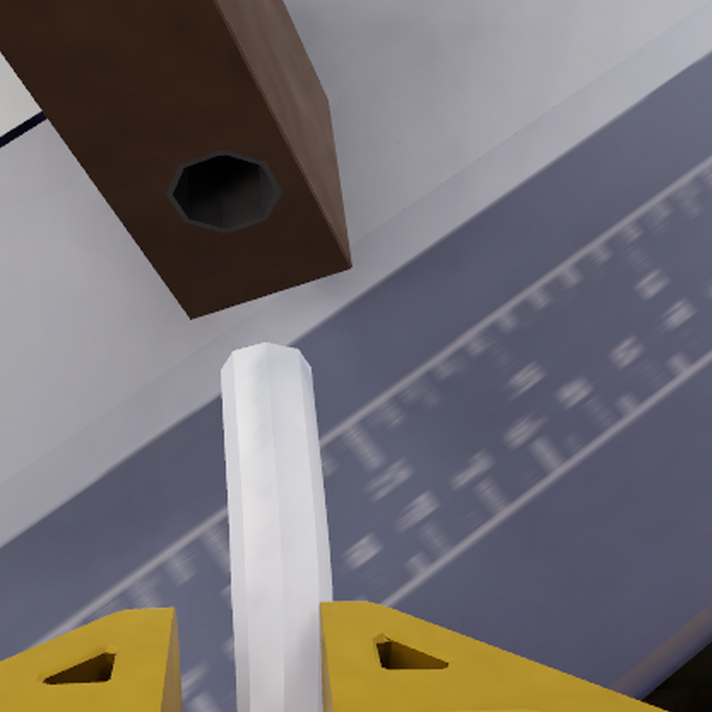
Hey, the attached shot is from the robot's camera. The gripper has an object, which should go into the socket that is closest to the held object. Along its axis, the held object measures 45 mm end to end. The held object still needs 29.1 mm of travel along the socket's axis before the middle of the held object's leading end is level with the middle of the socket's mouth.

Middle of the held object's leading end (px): [266, 367]
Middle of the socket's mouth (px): [224, 192]
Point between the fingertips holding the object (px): [248, 640]
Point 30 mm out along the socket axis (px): [235, 404]
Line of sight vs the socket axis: 42°
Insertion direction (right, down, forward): [-0.07, -0.78, 0.62]
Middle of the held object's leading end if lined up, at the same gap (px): [235, 397]
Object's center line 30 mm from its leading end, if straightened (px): [288, 664]
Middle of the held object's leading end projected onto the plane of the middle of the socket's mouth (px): [250, 161]
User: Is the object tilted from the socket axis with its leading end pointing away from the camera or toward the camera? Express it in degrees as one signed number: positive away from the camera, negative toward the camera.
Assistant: -6
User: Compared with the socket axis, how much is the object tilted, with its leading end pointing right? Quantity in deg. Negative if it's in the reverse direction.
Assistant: 2
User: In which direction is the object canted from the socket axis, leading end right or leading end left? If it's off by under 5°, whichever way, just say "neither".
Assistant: neither
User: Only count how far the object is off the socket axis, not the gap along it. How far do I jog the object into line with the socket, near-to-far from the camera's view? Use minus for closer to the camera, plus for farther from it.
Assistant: +4.3 mm
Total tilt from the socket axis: 6°
